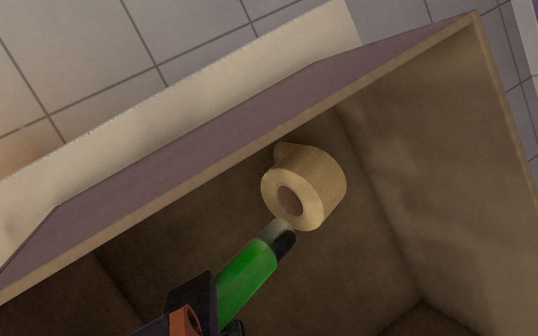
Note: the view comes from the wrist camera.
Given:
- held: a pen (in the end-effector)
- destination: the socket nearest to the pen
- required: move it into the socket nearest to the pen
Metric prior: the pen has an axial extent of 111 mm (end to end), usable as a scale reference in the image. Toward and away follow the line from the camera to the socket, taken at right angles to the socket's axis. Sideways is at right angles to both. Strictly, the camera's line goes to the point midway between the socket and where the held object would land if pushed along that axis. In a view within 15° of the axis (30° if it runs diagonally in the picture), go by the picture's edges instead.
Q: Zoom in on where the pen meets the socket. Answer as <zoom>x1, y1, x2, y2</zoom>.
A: <zoom>170, 126, 380, 336</zoom>
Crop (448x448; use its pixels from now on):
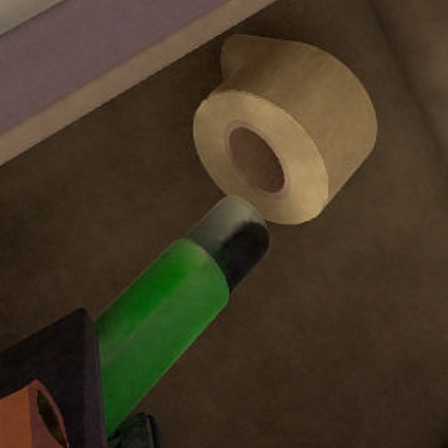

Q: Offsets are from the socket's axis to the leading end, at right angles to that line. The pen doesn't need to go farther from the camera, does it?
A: No, it doesn't.

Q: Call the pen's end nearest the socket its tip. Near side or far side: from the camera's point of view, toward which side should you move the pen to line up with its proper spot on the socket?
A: Near side

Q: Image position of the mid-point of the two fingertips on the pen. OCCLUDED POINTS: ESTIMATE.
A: (79, 401)

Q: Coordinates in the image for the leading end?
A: (249, 221)

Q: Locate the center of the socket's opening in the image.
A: (256, 160)

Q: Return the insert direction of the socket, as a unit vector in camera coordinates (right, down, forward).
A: [0.58, -0.51, 0.63]

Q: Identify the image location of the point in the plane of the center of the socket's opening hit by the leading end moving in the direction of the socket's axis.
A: (277, 190)

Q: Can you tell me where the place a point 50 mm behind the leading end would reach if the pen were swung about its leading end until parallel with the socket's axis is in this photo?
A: (124, 358)

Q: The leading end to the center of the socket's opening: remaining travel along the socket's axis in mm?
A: 14 mm

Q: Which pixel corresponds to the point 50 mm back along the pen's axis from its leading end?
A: (120, 356)

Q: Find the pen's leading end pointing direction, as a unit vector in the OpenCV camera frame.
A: [0.60, -0.50, 0.62]
